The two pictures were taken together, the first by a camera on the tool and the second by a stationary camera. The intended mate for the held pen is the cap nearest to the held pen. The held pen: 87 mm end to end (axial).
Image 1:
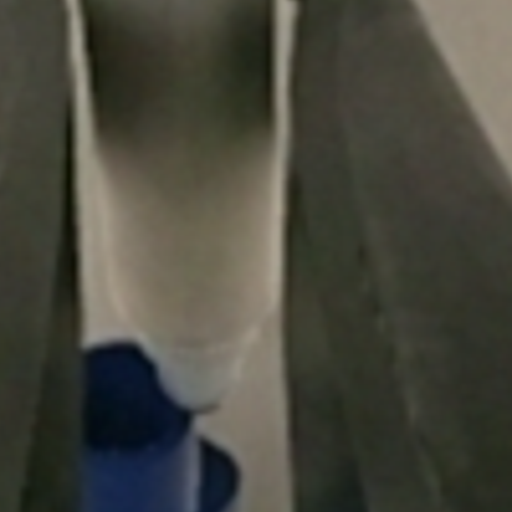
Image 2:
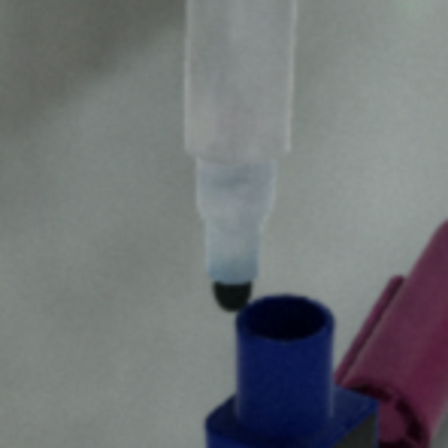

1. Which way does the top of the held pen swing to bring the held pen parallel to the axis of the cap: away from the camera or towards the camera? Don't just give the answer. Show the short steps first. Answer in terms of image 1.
If it were straight, the held pen would be seen about 35° from end-on
It's seen about 25° from end-on
Its top leans 35 - 25 = 10° towards the camera, so its bottom points away from the camera
Answer: away
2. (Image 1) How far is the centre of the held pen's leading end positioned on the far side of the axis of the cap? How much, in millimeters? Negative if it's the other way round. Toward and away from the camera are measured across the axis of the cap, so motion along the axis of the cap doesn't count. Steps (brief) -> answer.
Image 1: bottom at x=201, y=397, cap at x=120, y=399
Image 2: bottom at x=231, y=311, cap at x=284, y=318
Let g be the gap along the axis, d the offset away from image 1's camera, and s the offset to the right in image 1
s ≈ 4.8 mm
In image 1 it looks 0.0 mm out along the axis: 0.57 g + 0.82 d - 0.02 s = 0.0
In image 2 it looks 0.7 mm out along the axis: 0.85 g - 0.53 d - 0.02 s = 0.7
Solving: g = 0.7 mm, d = -0.4 mm
Answer: -0.4
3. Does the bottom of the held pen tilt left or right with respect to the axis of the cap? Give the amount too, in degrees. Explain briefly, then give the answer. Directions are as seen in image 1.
Bottom at x=201, y=397
30 mm back along its center line: x=186, y=144
If it were straight, that would be at x=204, y=58
The difference has a component of 20.1 px left
At about 19.59 px/mm, that's 20.1 / 19.59 = 1.0 mm
Its top leans asin(1.0 / 30) = 2° that way, so its bottom points right
Answer: right, 2°
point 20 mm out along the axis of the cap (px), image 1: x=115, y=183
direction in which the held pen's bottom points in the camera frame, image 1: [0.04, 0.57, 0.82]
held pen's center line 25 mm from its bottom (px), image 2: x=240, y=47
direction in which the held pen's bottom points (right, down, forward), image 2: [0.05, 0.92, 0.39]
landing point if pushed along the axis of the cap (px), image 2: x=231, y=317
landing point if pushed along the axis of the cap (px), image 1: x=201, y=403
